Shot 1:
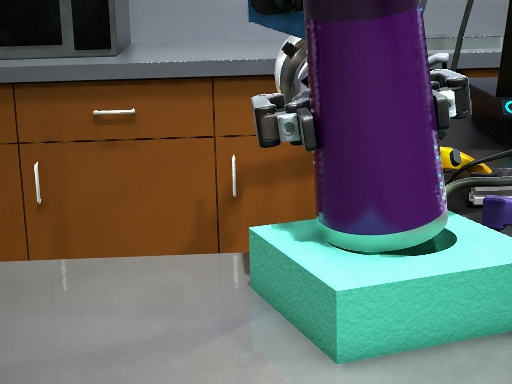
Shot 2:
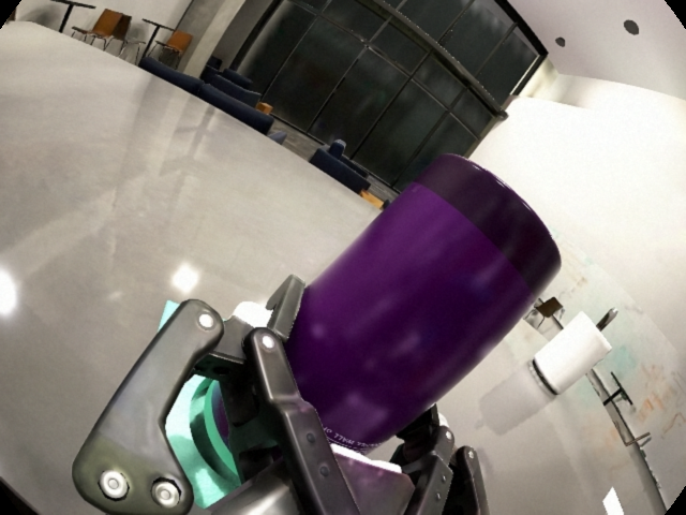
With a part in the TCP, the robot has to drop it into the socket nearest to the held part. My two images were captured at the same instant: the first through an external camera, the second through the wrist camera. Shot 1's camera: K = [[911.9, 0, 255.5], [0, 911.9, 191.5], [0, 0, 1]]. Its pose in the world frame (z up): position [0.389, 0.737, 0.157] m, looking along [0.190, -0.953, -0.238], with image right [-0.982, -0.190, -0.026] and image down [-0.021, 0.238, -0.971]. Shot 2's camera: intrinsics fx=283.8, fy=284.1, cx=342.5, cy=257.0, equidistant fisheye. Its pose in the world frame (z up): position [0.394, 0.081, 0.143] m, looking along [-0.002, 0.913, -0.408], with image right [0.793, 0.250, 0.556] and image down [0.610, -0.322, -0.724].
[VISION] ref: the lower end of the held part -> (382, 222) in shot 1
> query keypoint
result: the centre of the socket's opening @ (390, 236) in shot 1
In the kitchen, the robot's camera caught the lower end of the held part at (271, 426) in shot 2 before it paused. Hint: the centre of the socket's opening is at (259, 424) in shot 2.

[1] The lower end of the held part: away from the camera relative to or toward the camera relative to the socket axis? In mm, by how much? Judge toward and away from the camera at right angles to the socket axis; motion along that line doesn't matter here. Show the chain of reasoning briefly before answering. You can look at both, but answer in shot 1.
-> Shot 1: leading end at (382, 222), socket at (390, 236)
Shot 2: leading end at (271, 426), socket at (259, 424)
Let g be the gap along the axis, d the offset away from shot 1's camera, and s the offset to the right in shot 1
s ≈ -5.3 mm
In shot 1 it looks 9.1 mm out along the axis: 0.96 g + 0.29 d = 9.1
In shot 2 it looks 4.3 mm out along the axis: 0.49 g - 0.84 d - 0.24 s = 4.3
Solving: g = 9.0 mm, d = 1.6 mm
=> 1.6 mm away
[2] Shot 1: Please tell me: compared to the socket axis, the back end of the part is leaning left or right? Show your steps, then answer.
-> Leading end at (382, 222)
50 mm back along its center line: (375, 150)
If it were straight, that would be at (382, 146)
The difference has a component of 7.3 px left
At about 1.61 px/mm, that's 7.3 / 1.61 = 4.5 mm
Its back end leans asin(4.5 / 50) = 5° that way, so its leading end points right
=> Left
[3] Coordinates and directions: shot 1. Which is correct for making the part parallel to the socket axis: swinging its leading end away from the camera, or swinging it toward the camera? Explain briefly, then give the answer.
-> If it were straight, the part would be seen about 74° from end-on
It's seen about 64° from end-on
Its back end leans 74 - 64 = 10° toward the camera, so its leading end points away from the camera
=> Toward
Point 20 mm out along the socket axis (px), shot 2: (272, 412)
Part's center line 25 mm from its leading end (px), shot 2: (296, 407)
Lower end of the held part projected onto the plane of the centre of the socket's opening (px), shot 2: (265, 431)
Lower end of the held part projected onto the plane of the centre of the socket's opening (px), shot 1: (382, 235)
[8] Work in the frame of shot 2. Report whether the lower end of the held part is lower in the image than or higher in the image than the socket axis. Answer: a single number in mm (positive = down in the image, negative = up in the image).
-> 3.0
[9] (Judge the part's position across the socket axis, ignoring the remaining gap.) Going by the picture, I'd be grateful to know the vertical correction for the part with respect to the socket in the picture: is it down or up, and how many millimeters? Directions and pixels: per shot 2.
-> Up, 3.0 mm
